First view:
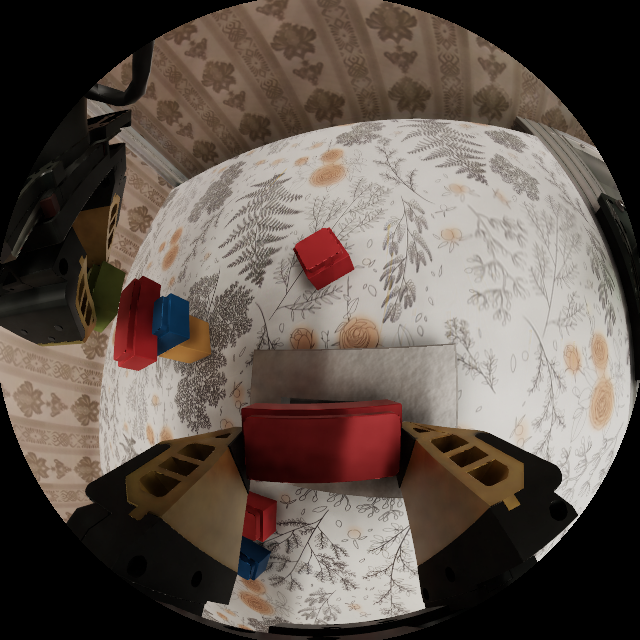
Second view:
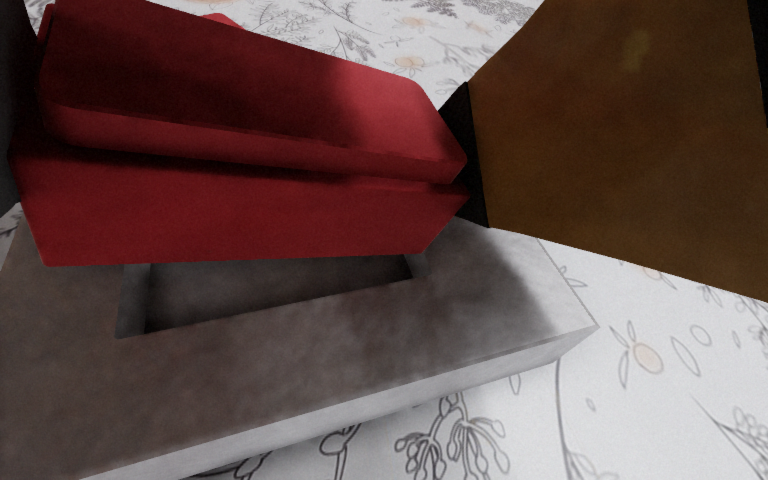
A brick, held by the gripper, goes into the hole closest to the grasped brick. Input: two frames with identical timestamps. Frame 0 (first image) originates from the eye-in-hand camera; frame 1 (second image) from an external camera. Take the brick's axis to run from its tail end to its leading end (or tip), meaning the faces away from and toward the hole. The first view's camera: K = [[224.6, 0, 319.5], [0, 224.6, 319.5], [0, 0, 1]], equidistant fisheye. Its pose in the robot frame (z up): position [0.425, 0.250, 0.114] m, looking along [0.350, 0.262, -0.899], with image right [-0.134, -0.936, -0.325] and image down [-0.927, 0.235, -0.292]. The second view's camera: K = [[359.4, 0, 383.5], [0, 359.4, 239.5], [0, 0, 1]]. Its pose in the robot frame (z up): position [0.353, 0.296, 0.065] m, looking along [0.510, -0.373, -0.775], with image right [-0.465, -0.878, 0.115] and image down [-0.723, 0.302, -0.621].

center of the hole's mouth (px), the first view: x=333, y=430
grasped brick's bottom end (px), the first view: x=322, y=435
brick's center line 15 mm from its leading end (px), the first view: x=322, y=445
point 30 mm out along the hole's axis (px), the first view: x=313, y=442
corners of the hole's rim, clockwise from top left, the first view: x=280, y=396, x=396, y=401, x=393, y=462, x=278, y=450
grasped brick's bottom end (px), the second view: x=268, y=193
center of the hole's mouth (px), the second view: x=281, y=242
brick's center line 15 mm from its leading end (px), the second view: x=287, y=133
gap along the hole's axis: 16.1 mm
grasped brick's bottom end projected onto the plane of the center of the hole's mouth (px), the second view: x=277, y=243
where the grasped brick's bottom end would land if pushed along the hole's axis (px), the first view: x=331, y=430
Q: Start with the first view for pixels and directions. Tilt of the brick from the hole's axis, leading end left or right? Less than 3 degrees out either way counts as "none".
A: left
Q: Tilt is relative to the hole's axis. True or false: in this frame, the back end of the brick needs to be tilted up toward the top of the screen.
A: True
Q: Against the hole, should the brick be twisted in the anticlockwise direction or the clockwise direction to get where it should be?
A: clockwise
